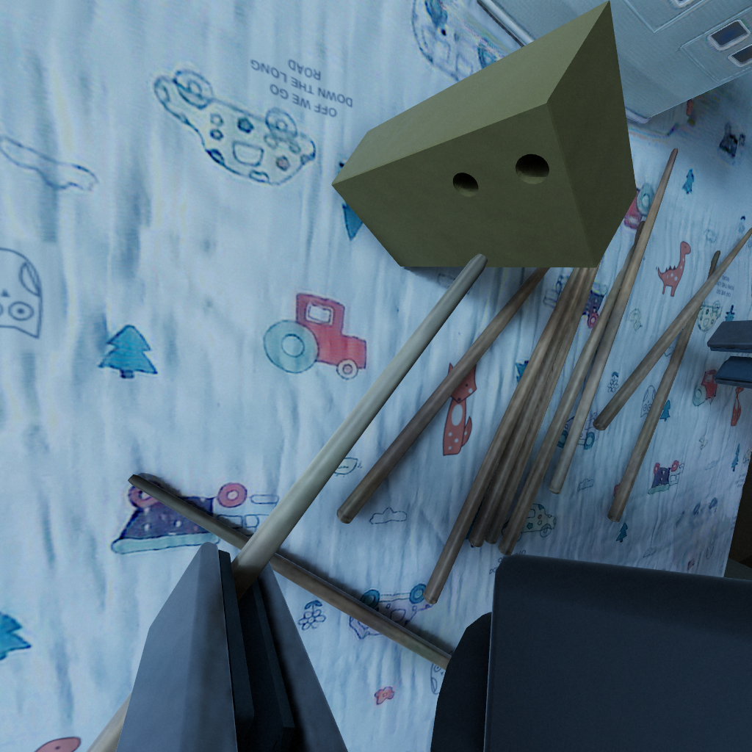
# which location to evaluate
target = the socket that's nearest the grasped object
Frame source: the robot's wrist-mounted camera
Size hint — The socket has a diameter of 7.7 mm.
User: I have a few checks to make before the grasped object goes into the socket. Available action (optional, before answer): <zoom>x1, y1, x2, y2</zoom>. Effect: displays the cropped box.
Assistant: <zoom>350, 150, 600, 400</zoom>
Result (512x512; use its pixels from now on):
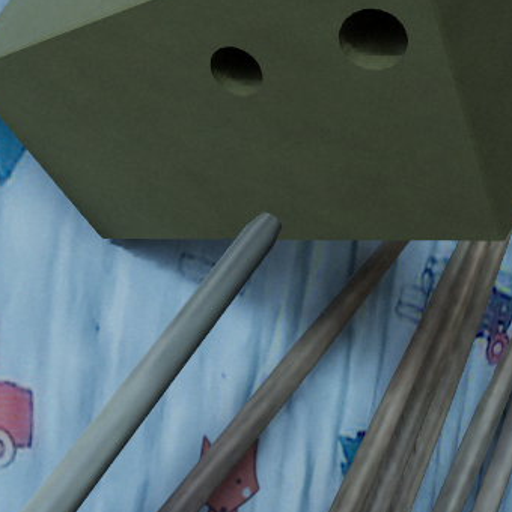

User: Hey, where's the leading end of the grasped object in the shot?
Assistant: [271, 220]

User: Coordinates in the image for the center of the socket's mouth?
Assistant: [372, 40]

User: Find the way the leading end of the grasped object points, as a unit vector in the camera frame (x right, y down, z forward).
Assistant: [0.60, -0.79, -0.07]

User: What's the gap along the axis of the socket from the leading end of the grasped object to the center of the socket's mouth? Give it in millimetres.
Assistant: 25 mm

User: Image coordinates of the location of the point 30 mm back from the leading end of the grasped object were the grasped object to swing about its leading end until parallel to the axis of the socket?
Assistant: [127, 459]

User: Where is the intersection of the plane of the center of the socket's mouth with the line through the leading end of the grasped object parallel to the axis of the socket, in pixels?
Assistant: [381, 39]

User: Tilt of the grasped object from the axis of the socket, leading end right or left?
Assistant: Right

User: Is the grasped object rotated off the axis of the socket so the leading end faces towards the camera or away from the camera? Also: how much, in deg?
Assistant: Towards, 10.3°

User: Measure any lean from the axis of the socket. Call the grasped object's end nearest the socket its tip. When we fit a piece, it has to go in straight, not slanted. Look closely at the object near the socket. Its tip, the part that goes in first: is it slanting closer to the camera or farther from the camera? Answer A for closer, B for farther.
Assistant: A

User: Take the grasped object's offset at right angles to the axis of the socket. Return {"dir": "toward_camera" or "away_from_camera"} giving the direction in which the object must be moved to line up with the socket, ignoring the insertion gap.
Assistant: {"dir": "away_from_camera"}

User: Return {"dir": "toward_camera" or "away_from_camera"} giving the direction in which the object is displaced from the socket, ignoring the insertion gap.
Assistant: {"dir": "toward_camera"}
